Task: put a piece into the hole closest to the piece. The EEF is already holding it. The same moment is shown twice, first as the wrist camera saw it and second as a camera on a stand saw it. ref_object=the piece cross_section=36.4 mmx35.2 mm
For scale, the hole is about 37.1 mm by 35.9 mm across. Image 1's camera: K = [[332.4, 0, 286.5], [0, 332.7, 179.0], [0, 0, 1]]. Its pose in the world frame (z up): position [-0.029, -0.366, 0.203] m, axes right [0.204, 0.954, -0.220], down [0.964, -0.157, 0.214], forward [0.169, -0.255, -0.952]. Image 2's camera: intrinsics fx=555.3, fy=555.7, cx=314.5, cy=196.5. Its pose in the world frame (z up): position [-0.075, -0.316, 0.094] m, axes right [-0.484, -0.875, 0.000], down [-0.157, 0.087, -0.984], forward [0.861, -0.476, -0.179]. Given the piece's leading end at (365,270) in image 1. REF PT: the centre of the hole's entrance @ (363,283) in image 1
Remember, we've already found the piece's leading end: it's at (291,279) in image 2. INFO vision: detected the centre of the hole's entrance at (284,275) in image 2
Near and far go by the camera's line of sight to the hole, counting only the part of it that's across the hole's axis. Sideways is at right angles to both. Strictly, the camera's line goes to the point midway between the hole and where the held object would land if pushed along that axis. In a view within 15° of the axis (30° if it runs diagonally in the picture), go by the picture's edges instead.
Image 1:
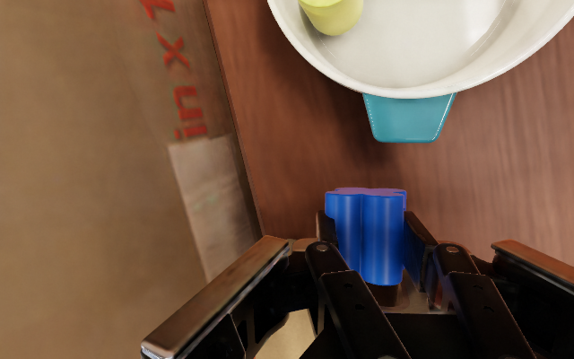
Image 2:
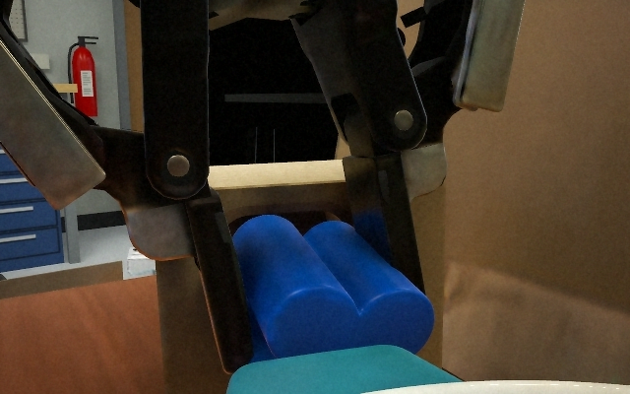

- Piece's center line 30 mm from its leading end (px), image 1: (366,210)
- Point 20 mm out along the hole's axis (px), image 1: (368,246)
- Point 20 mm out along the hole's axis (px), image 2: (299,301)
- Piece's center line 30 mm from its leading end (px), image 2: (329,340)
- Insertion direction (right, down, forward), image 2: [-0.24, -0.17, 0.96]
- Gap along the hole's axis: 0.0080 m
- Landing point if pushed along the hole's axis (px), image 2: (285,270)
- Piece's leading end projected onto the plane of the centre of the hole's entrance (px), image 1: (363,284)
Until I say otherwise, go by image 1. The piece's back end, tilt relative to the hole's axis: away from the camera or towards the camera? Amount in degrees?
Away, 7.9°
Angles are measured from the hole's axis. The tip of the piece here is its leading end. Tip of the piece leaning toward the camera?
Yes
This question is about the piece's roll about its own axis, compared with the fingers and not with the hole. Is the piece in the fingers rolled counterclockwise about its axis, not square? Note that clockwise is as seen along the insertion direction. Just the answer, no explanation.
No
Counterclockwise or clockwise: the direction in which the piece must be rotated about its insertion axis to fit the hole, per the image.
counterclockwise
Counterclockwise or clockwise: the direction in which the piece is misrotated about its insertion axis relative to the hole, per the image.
clockwise
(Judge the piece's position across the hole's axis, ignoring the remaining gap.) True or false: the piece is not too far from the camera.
True
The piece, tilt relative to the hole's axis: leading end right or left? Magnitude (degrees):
Right, 5.4°
